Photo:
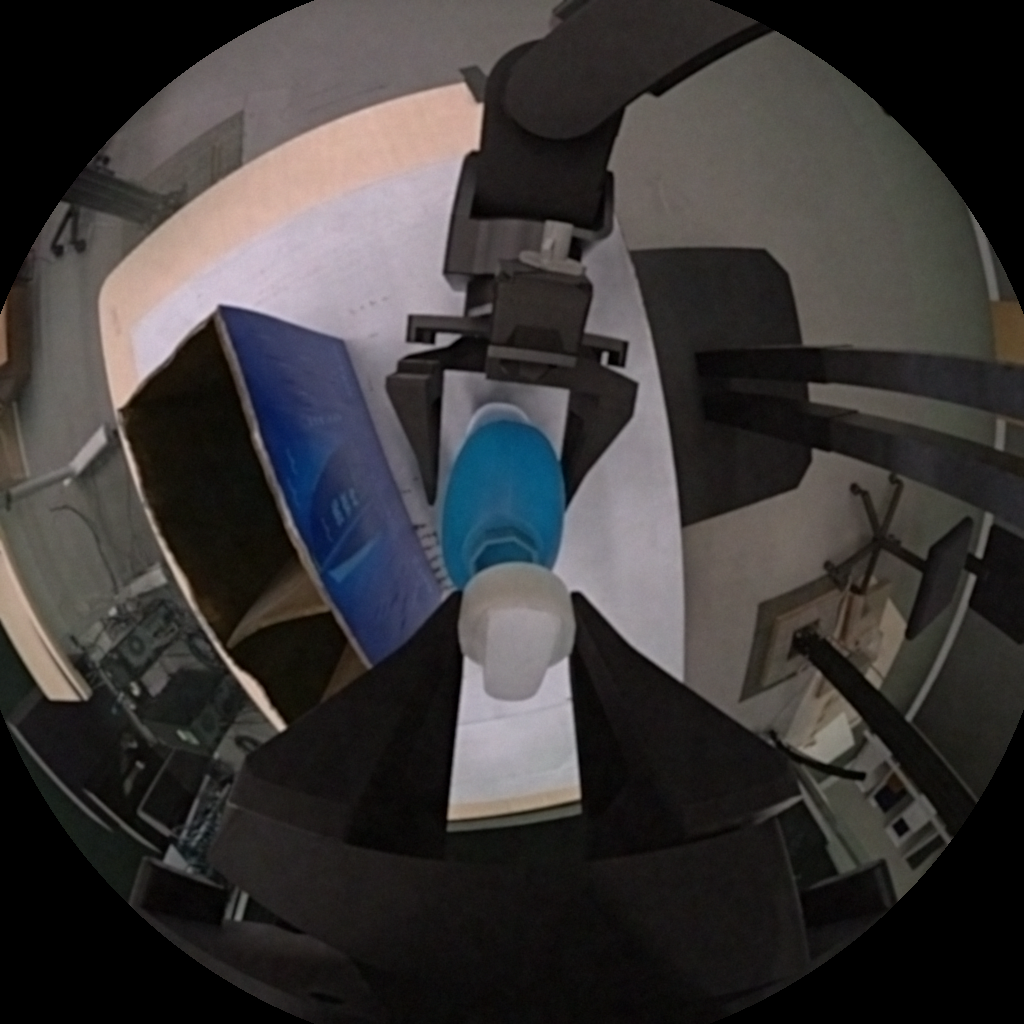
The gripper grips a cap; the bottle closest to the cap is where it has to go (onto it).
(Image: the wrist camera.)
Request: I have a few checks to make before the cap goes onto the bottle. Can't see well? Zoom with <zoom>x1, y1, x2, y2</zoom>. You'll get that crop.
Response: <zoom>400, 470, 680, 750</zoom>
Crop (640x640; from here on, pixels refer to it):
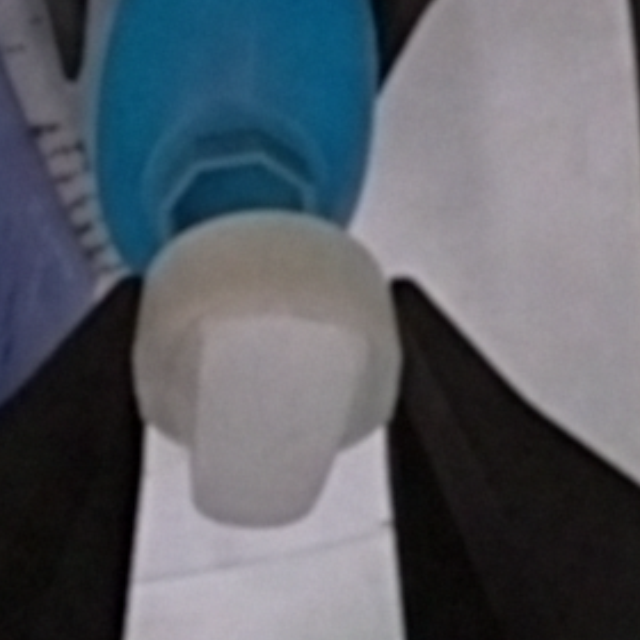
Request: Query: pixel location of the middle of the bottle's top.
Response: (240, 228)
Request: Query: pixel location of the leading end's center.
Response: (266, 306)
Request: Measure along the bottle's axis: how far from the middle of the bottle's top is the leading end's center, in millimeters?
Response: 26.6 mm
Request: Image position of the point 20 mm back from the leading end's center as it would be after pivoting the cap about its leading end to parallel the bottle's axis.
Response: (279, 405)
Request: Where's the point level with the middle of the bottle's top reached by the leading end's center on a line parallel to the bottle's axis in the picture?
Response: (253, 212)
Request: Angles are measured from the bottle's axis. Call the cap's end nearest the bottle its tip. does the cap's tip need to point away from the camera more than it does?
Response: yes
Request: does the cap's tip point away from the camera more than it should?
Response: no
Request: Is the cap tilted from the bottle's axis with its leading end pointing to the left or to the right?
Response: right
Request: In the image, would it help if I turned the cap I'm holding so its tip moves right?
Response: No
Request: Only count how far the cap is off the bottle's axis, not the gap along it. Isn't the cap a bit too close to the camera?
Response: Yes
